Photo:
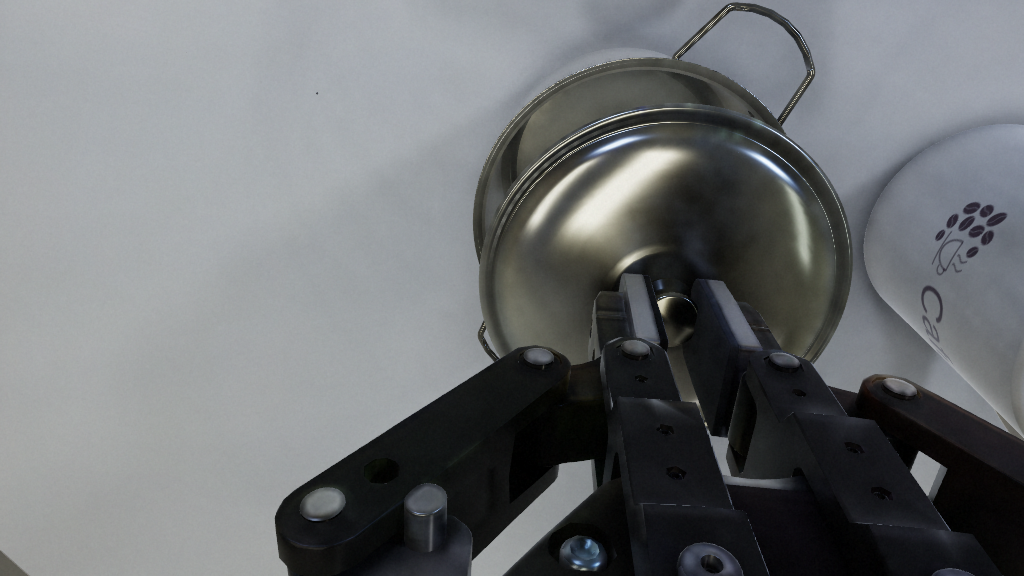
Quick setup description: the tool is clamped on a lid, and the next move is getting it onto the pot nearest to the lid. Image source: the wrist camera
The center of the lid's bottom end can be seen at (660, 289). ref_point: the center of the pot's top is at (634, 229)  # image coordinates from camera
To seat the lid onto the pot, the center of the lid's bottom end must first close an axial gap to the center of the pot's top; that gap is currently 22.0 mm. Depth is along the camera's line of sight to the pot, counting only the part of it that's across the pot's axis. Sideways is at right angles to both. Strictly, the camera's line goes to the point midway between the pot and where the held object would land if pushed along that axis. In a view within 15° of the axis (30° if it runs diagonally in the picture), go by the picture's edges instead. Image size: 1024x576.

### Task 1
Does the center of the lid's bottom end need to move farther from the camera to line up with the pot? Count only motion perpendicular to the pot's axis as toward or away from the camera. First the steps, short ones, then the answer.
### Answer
Leading end at (660, 289), pot at (634, 229)
Gap along the axis ≈ 22.0 mm
Pushed straight on, it lands at (649, 258)
Its miss has a component of 32.0 px farther from the camera
Scale that way ≈ 3.15 px/mm
Offset = 32.0 / 3.15 = 10.2 mm
Answer: no
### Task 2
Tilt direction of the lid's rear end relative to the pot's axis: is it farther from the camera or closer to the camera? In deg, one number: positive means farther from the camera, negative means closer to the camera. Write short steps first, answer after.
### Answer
Leading end at (660, 289)
10 mm back along its center line: (665, 306)
If it were straight, that would be at (665, 306)
The difference has a component of 0.2 px farther from the camera
At about 3.52 px/mm, that's 0.2 / 3.52 = 0.1 mm
Its rear end leans asin(0.1 / 10) = 1° that way, so its leading end points closer to the camera
Answer: +1
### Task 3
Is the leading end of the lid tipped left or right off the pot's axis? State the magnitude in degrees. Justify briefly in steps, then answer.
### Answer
Leading end at (660, 289)
10 mm back along its center line: (665, 306)
If it were straight, that would be at (665, 306)
The difference has a component of 0.4 px left
At about 4.06 px/mm, that's 0.4 / 4.06 = 0.1 mm
Its rear end leans asin(0.1 / 10) = 1° that way, so its leading end points right
Answer: 1° right
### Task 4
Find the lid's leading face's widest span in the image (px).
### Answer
375
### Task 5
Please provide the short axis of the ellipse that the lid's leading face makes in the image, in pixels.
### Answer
329
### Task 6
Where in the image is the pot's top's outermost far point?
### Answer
(678, 362)
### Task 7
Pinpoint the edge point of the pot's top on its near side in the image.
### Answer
(582, 68)
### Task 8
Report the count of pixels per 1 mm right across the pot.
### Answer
3.5
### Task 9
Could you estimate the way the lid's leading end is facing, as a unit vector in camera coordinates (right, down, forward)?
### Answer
[0.07, -0.43, 0.90]
